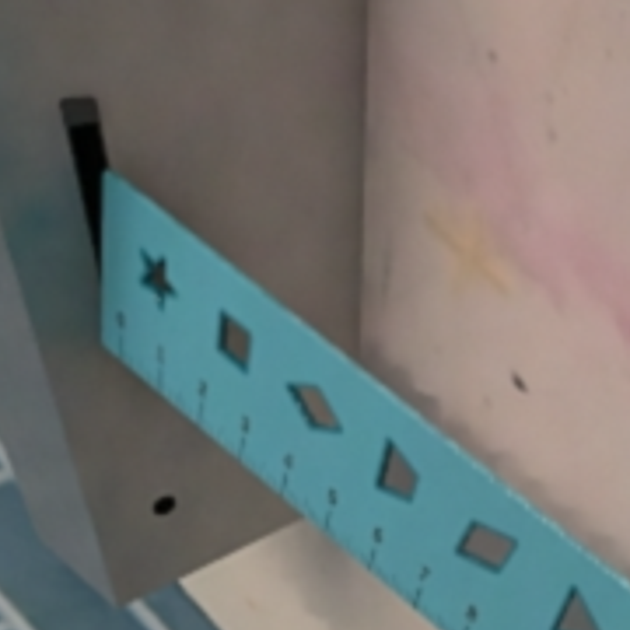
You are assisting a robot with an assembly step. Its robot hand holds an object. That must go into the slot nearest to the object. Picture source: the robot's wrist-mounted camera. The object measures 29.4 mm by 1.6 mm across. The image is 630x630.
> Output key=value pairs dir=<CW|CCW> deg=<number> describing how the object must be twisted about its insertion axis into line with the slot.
dir=CCW deg=12
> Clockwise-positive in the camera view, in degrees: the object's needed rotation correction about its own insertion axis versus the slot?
-12°
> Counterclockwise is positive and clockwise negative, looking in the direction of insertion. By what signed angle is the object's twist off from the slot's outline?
-12°
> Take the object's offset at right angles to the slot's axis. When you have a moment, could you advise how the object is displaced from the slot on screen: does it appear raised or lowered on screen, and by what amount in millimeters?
Lowered, 4 mm
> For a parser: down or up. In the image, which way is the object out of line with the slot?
down
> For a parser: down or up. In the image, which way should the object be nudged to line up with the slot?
up
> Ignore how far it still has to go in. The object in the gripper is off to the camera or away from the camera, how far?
Away from the camera, 2 mm.
